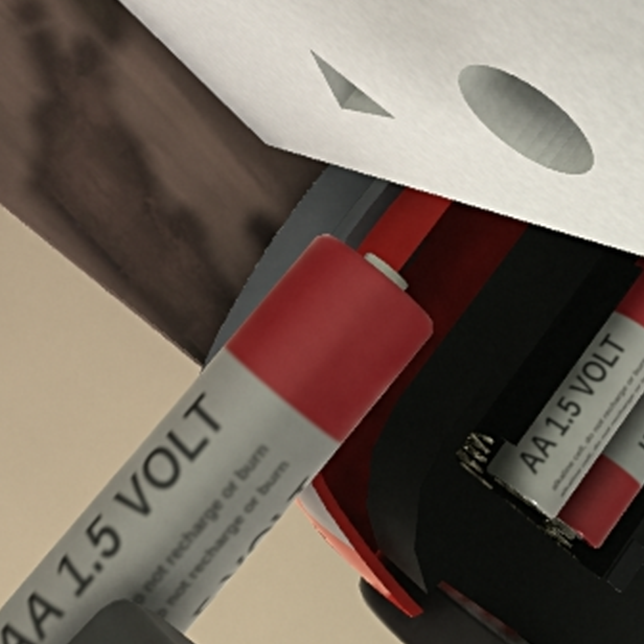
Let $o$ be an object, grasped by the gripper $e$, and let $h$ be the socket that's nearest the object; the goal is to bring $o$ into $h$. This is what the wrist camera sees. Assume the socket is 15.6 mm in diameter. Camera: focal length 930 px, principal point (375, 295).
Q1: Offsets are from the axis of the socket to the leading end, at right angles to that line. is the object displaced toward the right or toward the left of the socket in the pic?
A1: toward the left
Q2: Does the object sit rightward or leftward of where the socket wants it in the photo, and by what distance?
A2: Leftward, 1.9 mm
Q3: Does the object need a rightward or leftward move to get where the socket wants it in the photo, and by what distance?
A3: Rightward, 1.9 mm
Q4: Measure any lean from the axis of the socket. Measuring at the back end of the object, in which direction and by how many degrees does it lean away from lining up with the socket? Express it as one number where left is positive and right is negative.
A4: +3°
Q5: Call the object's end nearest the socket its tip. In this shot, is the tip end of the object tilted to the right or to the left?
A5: It's tilted to the right.
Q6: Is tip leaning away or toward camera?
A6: toward
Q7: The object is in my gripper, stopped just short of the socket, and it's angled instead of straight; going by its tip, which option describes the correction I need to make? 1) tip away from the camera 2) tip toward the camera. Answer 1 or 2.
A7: 1
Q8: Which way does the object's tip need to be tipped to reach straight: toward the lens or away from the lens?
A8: Away from the lens, by 3°.
